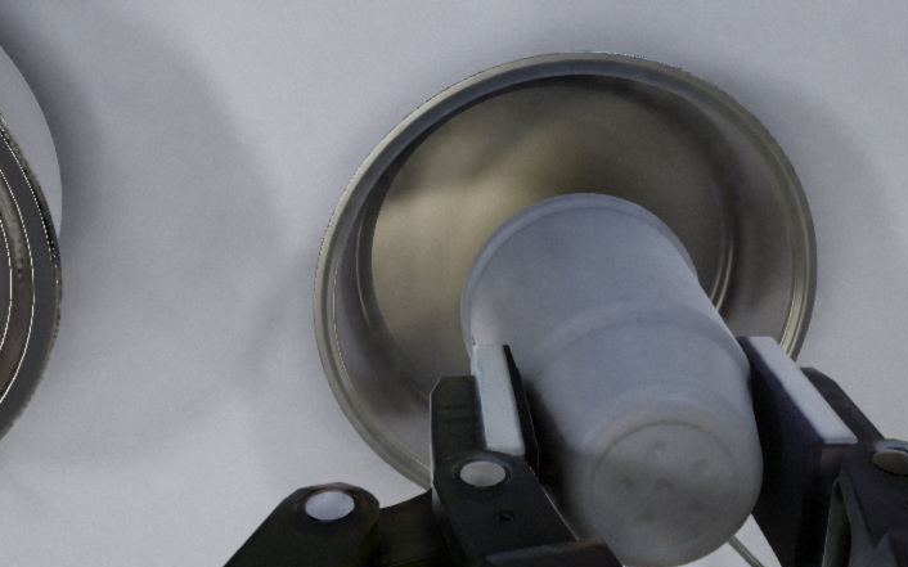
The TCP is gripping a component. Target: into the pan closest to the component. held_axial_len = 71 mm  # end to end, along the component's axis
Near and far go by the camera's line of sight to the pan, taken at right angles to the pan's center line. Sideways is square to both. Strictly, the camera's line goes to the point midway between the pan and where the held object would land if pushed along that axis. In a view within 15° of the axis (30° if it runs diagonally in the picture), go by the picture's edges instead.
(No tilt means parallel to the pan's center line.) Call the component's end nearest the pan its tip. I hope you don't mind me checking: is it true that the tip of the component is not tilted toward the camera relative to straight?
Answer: Yes
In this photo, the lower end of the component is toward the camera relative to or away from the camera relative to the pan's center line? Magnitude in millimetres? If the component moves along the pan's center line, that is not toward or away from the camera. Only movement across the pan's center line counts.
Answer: toward, 0.3 mm
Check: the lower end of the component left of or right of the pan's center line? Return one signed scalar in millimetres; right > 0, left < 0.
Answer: 1.8
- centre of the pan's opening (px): [568, 307]
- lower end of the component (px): [577, 306]
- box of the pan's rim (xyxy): [330, 68, 800, 506]
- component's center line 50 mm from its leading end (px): [630, 418]
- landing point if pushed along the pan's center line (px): [575, 302]
